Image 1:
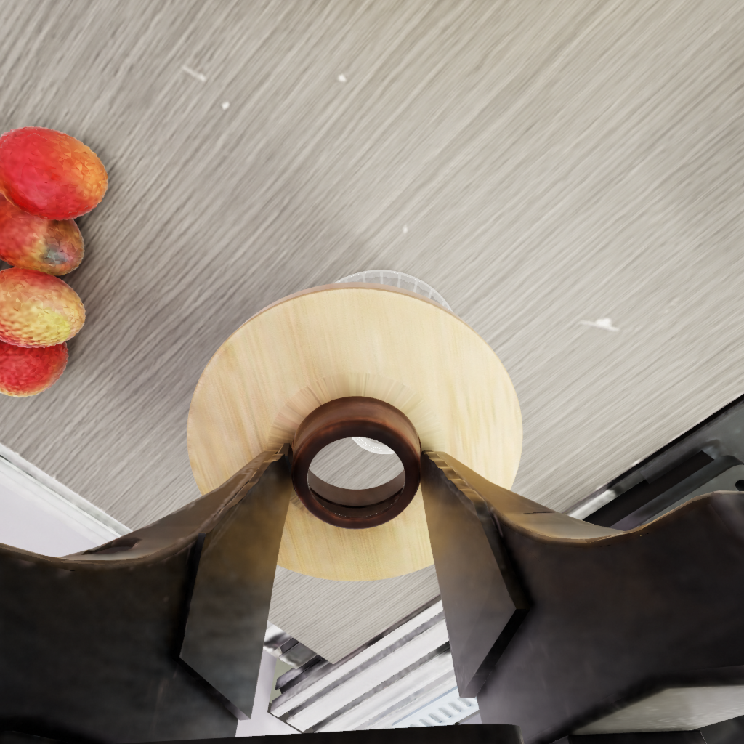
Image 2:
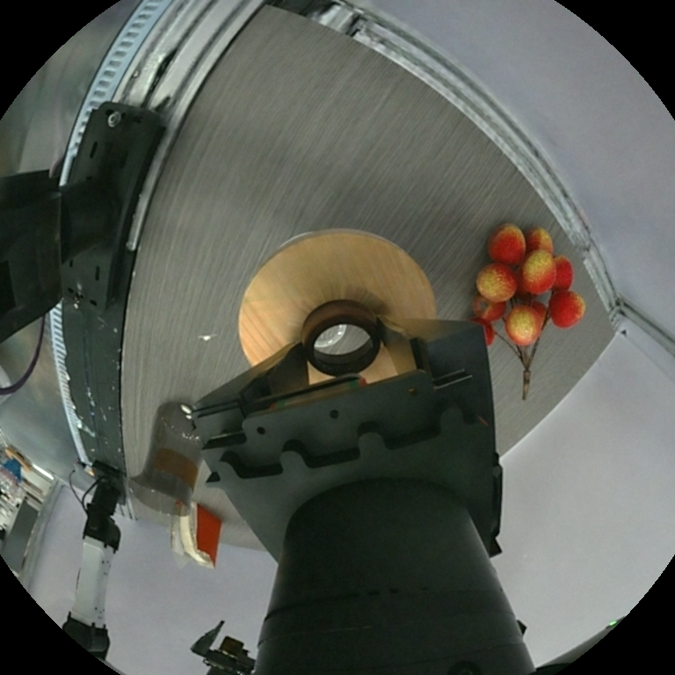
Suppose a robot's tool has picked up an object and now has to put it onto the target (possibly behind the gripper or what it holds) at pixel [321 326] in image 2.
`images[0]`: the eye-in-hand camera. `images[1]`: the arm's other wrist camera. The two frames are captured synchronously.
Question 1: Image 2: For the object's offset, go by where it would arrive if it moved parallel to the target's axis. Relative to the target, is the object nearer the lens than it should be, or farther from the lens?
Nearer
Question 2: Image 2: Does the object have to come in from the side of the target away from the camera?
No
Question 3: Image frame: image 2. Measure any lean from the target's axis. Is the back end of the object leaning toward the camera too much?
No
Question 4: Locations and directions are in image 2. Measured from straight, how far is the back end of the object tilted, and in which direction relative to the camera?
2°, away from the camera
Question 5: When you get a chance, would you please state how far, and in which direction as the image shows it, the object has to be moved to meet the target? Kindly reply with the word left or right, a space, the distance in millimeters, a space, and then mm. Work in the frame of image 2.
left 11.2 mm
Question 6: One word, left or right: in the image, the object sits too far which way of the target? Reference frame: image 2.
right
